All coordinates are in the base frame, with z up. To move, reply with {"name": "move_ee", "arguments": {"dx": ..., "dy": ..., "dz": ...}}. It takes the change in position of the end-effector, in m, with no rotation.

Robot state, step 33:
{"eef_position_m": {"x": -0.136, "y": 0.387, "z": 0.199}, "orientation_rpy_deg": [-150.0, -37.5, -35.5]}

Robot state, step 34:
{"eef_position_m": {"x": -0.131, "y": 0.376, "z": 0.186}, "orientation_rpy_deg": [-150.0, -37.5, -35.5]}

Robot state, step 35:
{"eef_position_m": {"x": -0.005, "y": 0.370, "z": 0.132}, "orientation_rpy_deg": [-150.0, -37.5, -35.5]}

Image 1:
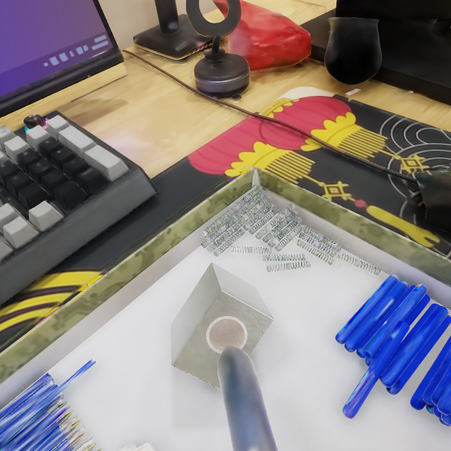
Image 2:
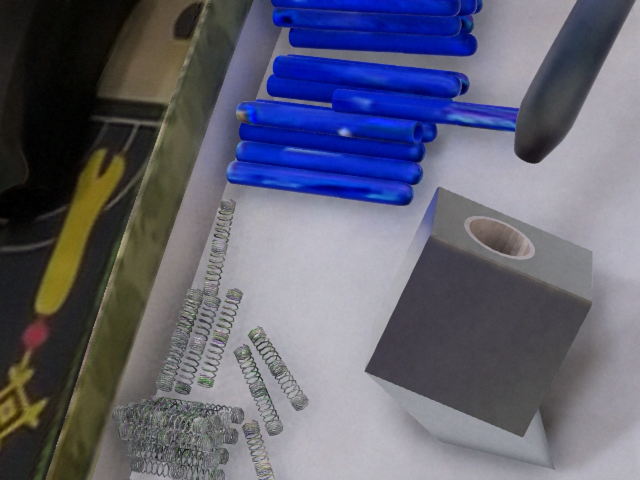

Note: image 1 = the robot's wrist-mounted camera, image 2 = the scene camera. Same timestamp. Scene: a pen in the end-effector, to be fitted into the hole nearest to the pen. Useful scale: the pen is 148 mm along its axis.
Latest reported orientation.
[-150.0, -37.5, -35.5]

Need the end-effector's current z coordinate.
0.132
